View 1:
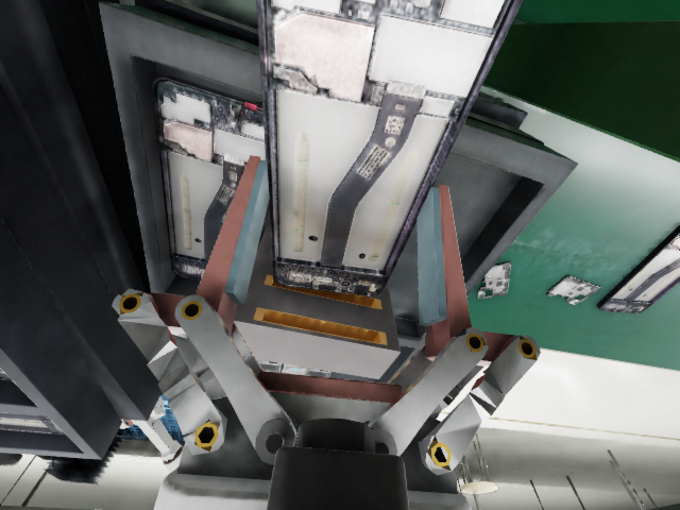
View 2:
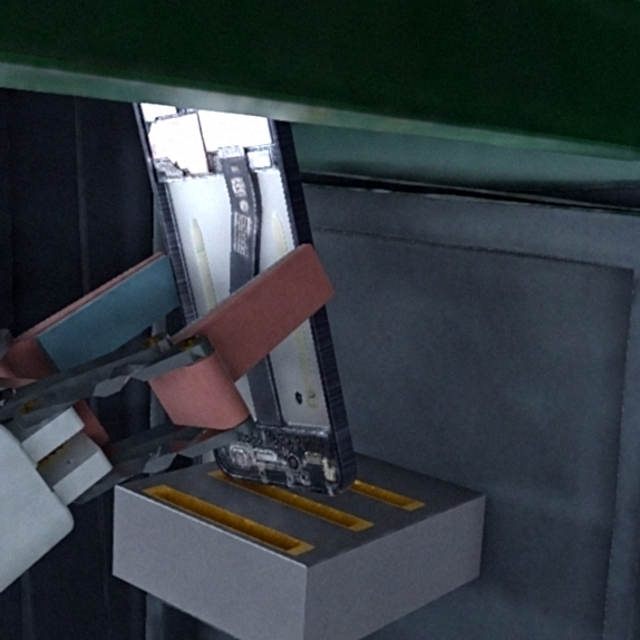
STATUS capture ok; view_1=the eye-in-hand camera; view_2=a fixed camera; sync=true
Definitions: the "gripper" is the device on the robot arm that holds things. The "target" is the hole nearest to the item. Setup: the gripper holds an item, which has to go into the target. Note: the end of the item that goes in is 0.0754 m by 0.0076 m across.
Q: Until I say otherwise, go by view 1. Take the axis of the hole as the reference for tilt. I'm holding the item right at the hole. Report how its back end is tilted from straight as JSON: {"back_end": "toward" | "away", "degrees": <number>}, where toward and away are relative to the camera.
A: {"back_end": "toward", "degrees": 12.0}
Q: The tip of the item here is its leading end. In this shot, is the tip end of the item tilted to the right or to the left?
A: It's tilted to the right.
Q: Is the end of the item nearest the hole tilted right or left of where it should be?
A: right
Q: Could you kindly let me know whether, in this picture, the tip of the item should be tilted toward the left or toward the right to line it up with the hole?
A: The tip should be tilted toward the left.
